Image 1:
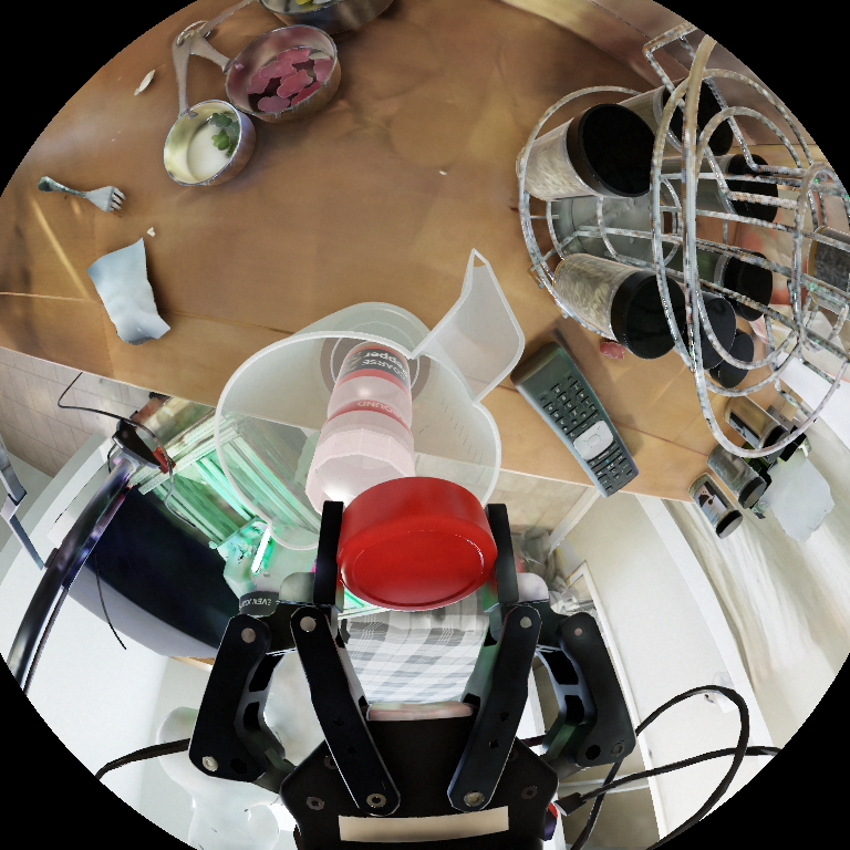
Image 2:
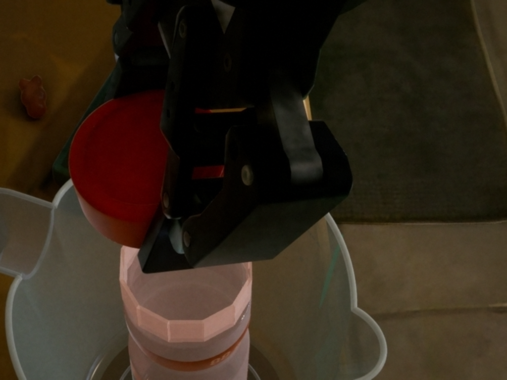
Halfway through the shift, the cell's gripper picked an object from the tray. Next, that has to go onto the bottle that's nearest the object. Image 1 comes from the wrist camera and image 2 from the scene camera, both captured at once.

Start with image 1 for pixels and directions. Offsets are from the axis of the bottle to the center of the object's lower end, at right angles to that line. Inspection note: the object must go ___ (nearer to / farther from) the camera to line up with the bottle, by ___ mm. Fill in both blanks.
Farther from, 5.0 mm

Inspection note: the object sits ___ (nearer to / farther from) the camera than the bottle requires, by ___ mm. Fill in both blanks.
Nearer to, 5.0 mm

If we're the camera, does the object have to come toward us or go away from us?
away from us

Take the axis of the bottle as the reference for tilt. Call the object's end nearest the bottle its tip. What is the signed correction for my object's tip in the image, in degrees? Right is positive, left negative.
2°

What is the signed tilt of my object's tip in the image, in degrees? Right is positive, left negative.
-2°

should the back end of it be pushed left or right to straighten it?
left

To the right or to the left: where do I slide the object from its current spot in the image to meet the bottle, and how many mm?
To the left, 21.7 mm

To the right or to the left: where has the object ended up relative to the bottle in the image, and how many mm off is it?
To the right, 21.7 mm

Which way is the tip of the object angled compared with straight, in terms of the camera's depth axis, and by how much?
Away from the camera, 5°
